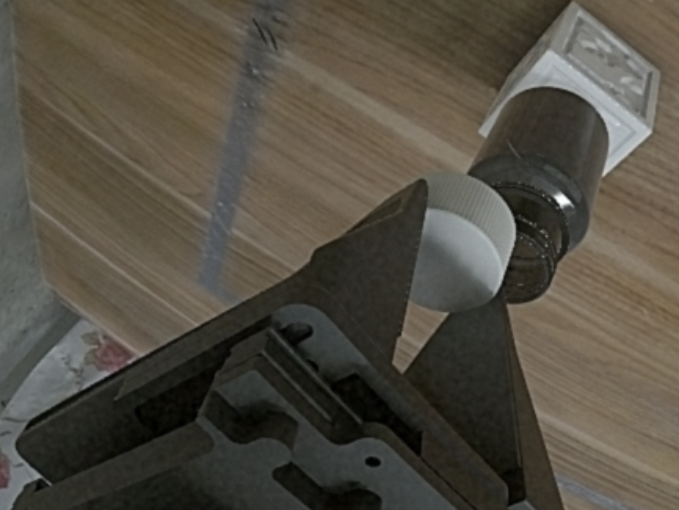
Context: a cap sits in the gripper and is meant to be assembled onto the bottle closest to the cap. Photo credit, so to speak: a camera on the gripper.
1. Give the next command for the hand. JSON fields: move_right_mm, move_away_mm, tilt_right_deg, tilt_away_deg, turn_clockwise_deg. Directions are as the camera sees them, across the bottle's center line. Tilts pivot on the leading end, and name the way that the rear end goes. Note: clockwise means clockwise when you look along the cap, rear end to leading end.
{"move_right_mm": 18.3, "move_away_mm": 13.4, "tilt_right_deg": -3, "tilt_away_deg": 5, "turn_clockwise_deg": 0}

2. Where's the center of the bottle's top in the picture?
[499, 268]

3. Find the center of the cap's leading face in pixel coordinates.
[453, 224]

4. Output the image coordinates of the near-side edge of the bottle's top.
[517, 234]

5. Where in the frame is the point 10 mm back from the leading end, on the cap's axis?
[444, 245]

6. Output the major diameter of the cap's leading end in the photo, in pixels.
127 px

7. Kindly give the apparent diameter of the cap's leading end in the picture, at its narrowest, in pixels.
97 px

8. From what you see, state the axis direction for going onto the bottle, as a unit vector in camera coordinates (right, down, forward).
[0.36, -0.58, 0.73]

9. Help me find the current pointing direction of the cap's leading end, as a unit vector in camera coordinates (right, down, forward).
[0.30, -0.53, 0.79]

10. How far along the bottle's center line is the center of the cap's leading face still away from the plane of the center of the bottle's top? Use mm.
4.2 mm

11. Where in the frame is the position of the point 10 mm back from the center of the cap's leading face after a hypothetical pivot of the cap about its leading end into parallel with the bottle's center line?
[441, 246]
